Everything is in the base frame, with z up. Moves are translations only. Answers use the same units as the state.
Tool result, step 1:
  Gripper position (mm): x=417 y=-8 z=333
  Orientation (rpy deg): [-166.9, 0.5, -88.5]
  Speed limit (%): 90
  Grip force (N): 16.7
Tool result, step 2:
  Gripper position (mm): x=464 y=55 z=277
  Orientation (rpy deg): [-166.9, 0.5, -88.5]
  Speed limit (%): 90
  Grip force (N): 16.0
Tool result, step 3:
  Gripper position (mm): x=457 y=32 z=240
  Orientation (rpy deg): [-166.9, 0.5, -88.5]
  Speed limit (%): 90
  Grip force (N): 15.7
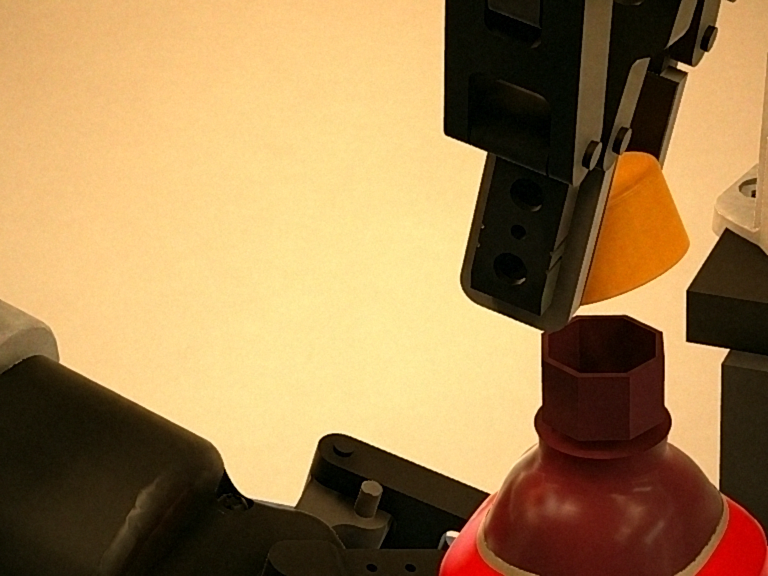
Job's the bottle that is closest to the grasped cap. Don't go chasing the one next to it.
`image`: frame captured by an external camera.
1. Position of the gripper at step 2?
x=464 y=55 z=277
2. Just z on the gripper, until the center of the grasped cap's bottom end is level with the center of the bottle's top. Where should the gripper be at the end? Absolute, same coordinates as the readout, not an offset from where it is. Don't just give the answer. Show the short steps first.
Now at x=457 y=32 z=240
Move by x=0 y=0 z=-17
x: 457 + 0 = 457
y: 32 + 0 = 32
z: 240 - 17 = 223
=> x=457 y=32 z=223
